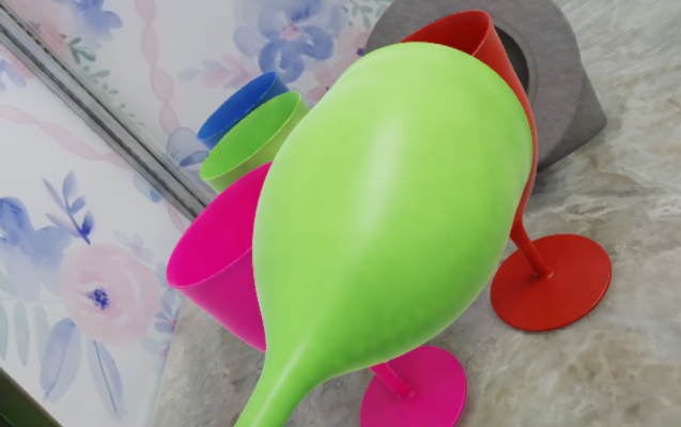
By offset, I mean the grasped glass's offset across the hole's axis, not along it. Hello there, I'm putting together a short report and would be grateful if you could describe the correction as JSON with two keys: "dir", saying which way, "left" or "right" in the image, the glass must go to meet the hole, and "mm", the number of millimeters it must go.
{"dir": "right", "mm": 2.7}

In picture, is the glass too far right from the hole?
No

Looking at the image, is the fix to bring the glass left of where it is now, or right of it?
The fix is to bring it right.

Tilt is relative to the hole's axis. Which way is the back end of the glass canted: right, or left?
It's canted left.

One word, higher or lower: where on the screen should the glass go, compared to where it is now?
higher

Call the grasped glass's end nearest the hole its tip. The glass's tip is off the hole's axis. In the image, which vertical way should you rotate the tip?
Down
